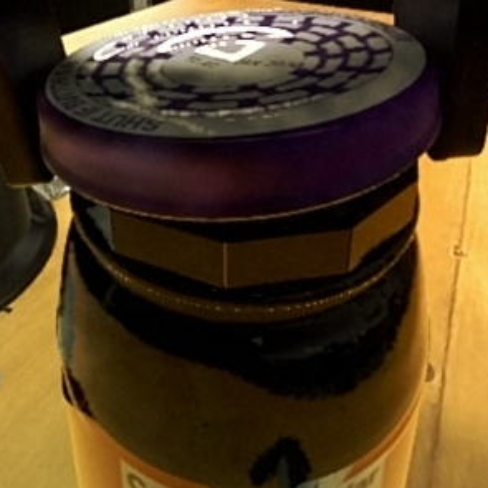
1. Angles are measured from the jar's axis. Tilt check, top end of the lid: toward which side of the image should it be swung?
Right
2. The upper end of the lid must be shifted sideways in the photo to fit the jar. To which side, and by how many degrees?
Right, 5.0°
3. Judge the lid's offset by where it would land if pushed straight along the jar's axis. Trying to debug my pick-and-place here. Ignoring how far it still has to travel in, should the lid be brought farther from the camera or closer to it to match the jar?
Closer
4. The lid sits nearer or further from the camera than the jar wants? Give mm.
Further, 1 mm.
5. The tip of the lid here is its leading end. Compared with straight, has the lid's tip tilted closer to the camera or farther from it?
Closer to the camera.
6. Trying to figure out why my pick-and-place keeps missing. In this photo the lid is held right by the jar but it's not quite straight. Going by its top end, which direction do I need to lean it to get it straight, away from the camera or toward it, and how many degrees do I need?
Toward the camera, 2.2°
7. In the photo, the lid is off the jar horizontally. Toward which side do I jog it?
The right side
